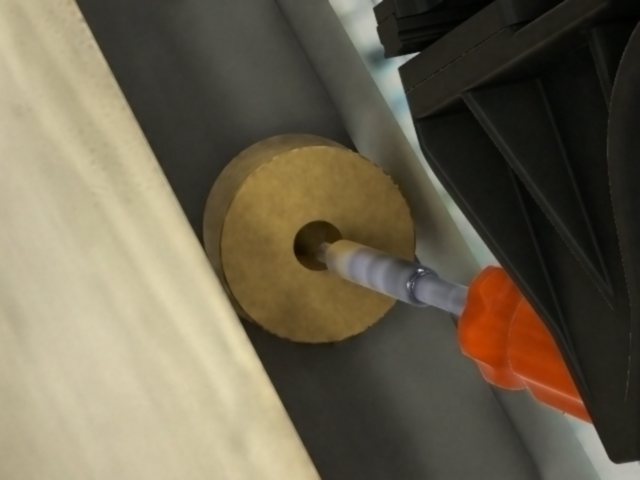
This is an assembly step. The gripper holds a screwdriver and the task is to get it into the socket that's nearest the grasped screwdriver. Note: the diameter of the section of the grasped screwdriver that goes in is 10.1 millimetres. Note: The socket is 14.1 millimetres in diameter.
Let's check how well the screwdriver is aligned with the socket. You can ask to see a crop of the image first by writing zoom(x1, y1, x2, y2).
zoom(260, 180, 380, 300)
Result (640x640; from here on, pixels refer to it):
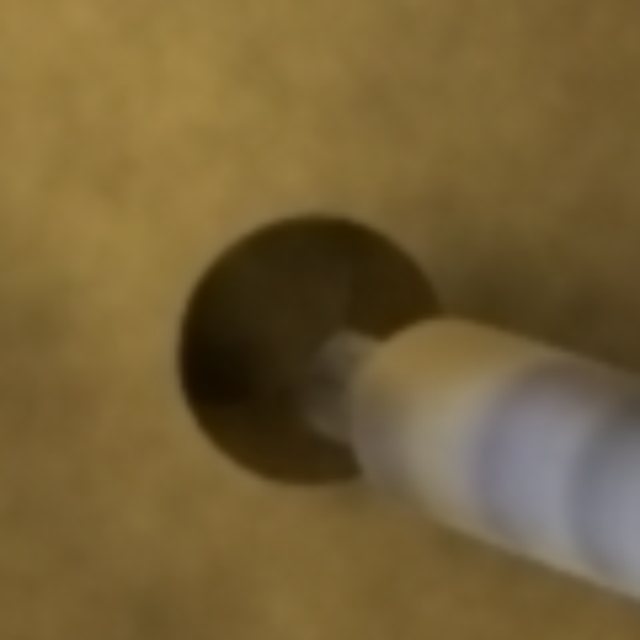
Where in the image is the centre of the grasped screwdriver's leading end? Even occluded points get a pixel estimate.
(326,375)
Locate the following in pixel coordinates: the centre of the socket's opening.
(312,351)
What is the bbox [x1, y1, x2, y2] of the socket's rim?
[178, 216, 446, 485]
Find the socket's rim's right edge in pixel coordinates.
(447,347)
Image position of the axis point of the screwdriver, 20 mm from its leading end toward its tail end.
(495,436)
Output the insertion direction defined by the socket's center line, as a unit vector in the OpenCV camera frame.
[-0.17, -0.14, 0.97]
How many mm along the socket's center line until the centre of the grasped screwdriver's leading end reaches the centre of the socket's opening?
Hard to tell from nearly end-on: roughly 0 to 27 mm. A side view would settle it.
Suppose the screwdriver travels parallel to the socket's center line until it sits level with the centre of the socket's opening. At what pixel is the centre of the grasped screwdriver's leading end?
(305,357)
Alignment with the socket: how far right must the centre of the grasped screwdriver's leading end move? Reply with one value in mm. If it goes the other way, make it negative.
0
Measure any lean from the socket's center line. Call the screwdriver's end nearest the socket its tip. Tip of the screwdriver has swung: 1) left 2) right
1
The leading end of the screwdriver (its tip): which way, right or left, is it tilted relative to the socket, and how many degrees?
Left, 15°
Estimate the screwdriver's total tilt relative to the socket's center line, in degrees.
15
